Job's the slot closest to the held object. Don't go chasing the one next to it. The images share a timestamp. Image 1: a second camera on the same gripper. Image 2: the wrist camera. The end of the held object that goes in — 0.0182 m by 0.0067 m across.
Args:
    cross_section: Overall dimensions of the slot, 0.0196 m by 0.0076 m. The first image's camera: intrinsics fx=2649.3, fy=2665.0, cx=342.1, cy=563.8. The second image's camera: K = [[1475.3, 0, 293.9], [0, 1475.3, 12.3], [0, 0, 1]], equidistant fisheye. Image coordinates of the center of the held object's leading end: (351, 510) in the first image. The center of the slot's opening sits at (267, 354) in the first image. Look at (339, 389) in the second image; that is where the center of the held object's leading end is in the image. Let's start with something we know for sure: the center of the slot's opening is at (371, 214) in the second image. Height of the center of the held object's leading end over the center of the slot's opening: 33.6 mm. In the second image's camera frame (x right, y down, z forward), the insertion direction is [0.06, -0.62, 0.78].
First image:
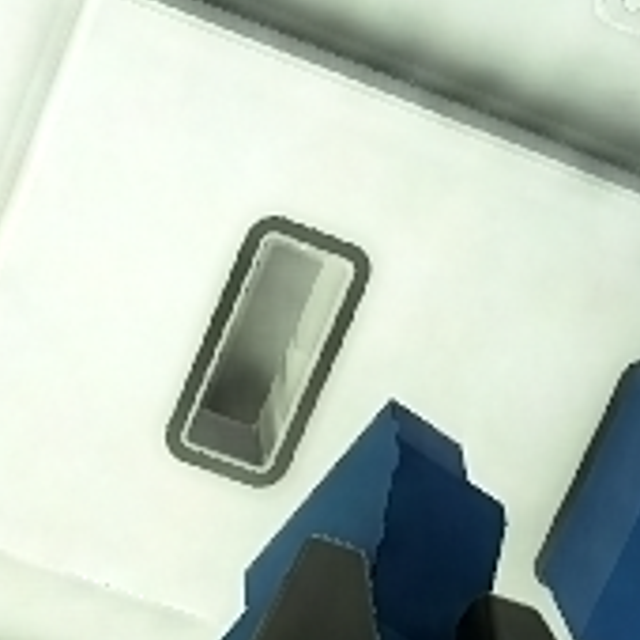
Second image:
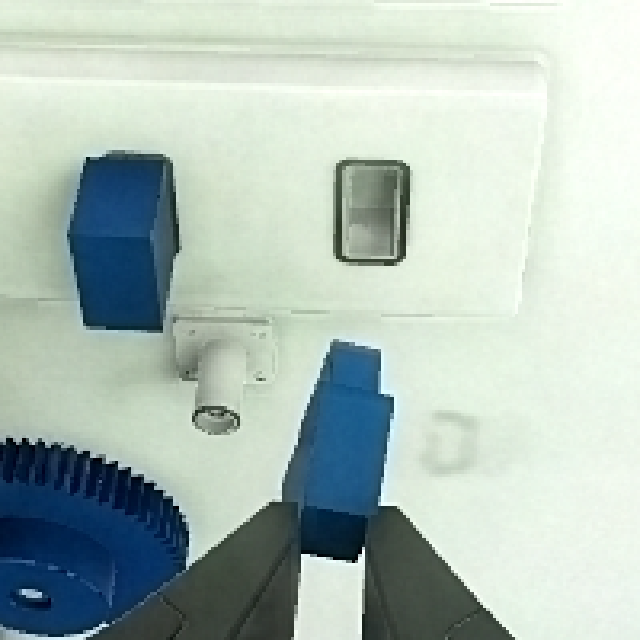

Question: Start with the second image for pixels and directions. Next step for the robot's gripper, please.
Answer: Tilt the held object's tail end 8° farther from the camera, pivoting on its leading end. Turn it 14° counterclockwise, as seen from its tail end. Move the held object 3.6 mm right. Then push it straight in.

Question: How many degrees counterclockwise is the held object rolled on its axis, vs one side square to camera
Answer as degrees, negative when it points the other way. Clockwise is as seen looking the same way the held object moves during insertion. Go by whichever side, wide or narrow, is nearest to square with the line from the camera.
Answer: -13

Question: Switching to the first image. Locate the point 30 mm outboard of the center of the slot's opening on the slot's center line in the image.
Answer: (301, 479)

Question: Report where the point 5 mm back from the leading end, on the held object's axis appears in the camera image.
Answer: (355, 543)

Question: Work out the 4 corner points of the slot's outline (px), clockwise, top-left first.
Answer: (269, 235), (351, 266), (265, 469), (184, 441)

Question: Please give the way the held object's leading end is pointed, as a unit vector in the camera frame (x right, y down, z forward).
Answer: [-0.06, -0.50, 0.87]

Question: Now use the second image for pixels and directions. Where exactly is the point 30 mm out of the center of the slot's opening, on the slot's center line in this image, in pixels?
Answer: (365, 369)

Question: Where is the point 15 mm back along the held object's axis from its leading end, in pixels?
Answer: (334, 471)

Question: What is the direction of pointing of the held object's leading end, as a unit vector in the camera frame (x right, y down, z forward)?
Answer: [0.06, -0.51, 0.86]

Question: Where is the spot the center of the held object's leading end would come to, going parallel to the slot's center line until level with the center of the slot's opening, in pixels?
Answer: (348, 214)

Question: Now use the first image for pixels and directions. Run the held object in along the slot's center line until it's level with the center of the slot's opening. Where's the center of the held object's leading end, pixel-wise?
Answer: (306, 366)
